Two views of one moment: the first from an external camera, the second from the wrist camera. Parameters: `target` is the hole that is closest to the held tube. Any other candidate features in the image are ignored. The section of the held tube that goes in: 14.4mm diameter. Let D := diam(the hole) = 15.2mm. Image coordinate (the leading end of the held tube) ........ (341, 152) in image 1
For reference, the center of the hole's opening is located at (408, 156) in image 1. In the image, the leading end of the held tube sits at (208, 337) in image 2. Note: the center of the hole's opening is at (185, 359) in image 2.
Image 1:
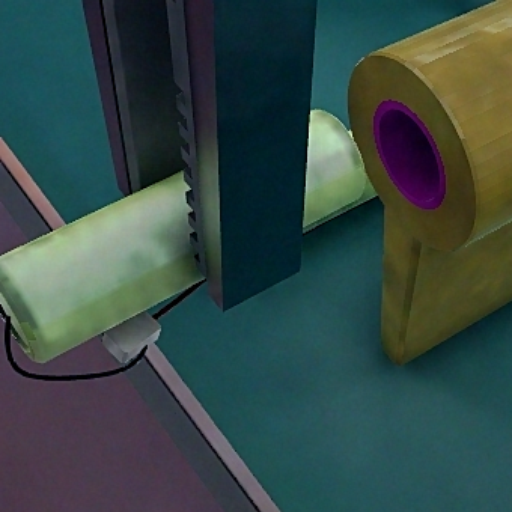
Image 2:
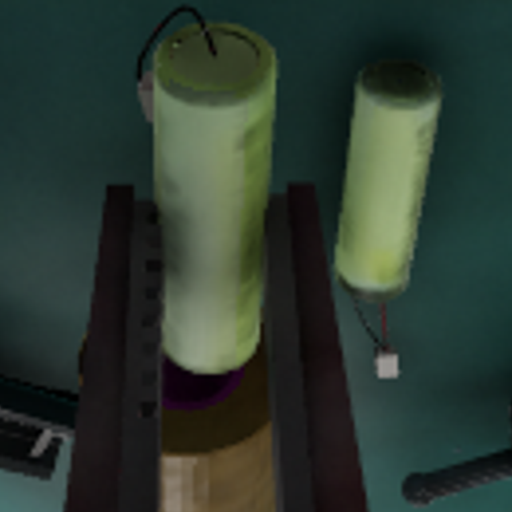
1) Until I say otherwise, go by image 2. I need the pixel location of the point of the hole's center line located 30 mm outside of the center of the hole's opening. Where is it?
(187, 226)
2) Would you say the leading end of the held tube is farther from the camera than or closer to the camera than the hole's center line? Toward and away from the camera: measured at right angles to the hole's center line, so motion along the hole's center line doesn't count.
closer
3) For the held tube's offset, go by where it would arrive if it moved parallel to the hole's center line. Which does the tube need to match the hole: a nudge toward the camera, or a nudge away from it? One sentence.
It needs a nudge away from the camera.
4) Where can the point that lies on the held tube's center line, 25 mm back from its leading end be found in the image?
(211, 216)
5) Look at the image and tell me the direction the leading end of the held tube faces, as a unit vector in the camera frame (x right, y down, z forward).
[0.03, 0.77, 0.63]
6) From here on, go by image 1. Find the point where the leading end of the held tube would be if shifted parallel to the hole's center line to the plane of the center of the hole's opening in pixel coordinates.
(397, 125)
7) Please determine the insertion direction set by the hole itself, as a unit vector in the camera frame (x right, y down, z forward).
[0.76, -0.44, 0.47]
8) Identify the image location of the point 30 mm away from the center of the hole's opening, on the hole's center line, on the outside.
(240, 237)
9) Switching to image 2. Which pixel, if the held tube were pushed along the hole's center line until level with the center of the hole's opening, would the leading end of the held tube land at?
(206, 380)
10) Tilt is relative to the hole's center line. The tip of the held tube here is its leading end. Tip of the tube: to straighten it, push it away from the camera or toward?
Away
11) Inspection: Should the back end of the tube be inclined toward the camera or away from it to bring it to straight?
The back end should be inclined 2° toward the camera.
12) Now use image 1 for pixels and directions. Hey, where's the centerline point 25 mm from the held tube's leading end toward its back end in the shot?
(192, 225)
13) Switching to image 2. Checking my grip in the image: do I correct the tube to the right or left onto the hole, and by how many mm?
Left, 3.3 mm
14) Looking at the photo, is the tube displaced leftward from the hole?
No
